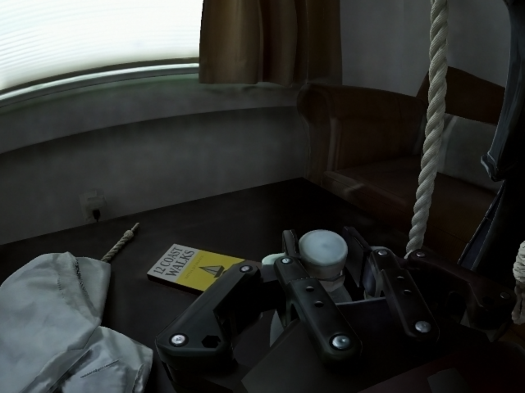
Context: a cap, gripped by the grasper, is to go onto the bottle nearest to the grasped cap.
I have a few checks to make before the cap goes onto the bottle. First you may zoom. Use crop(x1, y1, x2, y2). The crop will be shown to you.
crop(270, 200, 370, 300)
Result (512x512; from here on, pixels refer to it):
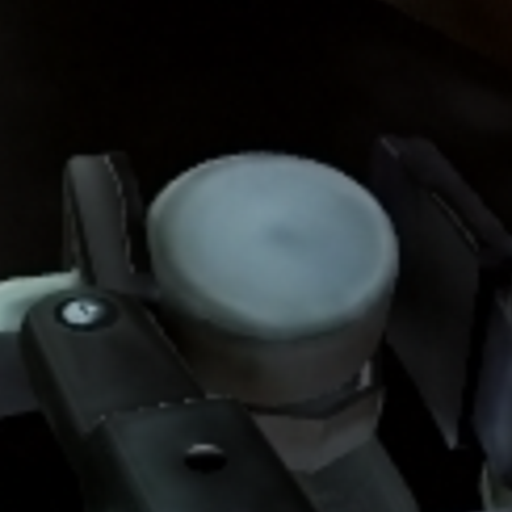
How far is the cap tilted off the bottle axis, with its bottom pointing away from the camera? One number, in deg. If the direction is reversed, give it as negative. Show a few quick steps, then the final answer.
If it were straight, the cap would be seen about 52° from end-on
It's seen about 41° from end-on
Its top leans 52 - 41 = 11° towards the camera, so its bottom points away from the camera
Final answer: +11
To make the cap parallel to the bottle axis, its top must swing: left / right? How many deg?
0 degrees
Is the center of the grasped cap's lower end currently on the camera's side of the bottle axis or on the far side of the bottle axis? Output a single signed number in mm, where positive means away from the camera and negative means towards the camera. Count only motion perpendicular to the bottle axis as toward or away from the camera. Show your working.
Bottom at [261, 305], bottle at [287, 350]
Gap along the axis ≈ 3.6 mm
Pushed straight on, it lands at [257, 328]
Its miss has a component of 17.1 px away from the camera
Scale that way ≈ 5.32 px/mm
Offset = 17.1 / 5.32 = 3.2 mm
Final answer: +3.2
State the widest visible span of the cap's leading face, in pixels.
249 px
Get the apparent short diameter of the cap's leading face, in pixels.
189 px
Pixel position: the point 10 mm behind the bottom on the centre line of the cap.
[269, 248]
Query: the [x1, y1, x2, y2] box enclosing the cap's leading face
[136, 215, 384, 405]
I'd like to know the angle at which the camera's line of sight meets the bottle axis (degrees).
51 degrees
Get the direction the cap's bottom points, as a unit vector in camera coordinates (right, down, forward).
[0.05, 0.80, 0.60]
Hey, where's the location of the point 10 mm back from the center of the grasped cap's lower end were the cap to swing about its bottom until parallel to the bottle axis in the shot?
[272, 236]
